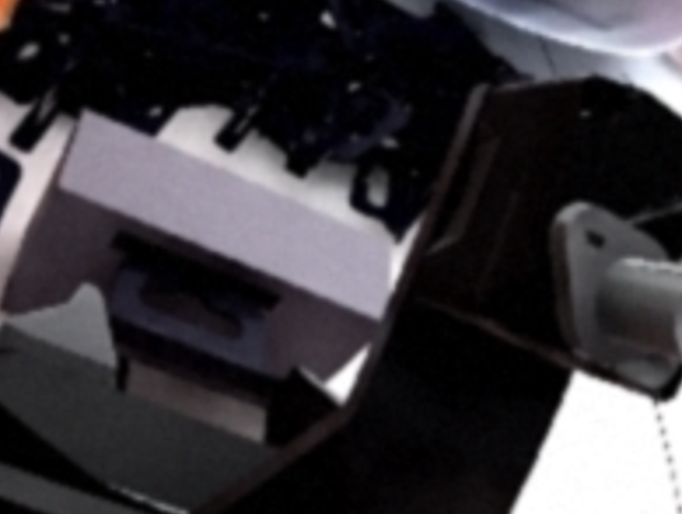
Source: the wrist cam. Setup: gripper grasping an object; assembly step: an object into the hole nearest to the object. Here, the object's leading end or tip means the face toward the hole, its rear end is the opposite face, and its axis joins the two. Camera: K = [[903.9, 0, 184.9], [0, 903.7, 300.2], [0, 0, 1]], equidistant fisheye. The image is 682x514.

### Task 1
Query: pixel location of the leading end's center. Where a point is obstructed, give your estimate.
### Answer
(195, 280)

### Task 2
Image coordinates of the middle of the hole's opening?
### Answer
(197, 271)

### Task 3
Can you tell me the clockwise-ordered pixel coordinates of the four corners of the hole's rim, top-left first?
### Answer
(119, 229), (283, 297), (270, 311), (109, 246)

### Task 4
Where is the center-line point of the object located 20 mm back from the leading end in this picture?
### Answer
(185, 341)

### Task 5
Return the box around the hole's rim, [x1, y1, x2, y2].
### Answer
[109, 229, 283, 311]

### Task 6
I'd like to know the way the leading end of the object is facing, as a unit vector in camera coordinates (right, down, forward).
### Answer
[0.13, -0.75, 0.64]

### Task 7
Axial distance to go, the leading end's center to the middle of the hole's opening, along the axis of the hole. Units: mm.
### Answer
1.0 mm

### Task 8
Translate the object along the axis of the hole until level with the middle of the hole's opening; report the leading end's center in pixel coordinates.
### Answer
(196, 277)

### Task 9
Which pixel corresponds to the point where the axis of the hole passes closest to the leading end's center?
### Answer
(196, 275)

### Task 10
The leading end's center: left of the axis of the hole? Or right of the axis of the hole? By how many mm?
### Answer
0.0 mm

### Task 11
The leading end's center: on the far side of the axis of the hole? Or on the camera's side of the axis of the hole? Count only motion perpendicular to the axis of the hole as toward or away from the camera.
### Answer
Far side
